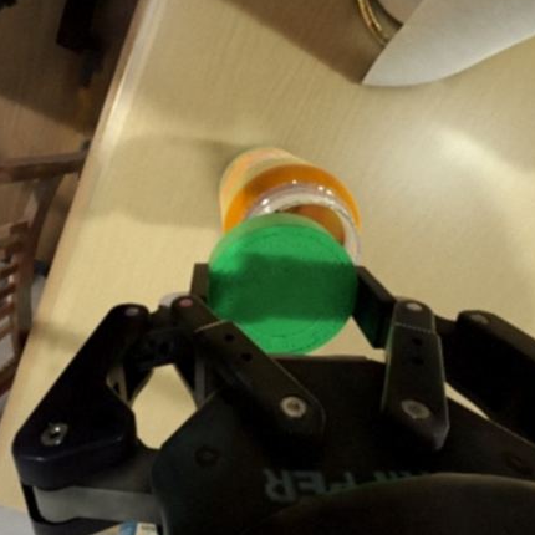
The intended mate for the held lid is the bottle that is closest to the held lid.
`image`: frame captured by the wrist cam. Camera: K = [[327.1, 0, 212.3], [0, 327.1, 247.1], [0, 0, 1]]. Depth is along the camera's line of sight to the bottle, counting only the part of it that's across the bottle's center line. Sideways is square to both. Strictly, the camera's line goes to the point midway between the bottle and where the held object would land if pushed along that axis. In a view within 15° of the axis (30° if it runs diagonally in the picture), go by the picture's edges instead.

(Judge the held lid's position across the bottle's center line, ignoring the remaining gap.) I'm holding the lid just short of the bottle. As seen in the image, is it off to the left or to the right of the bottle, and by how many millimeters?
To the left, 20 mm
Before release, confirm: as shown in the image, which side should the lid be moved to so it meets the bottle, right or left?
Right
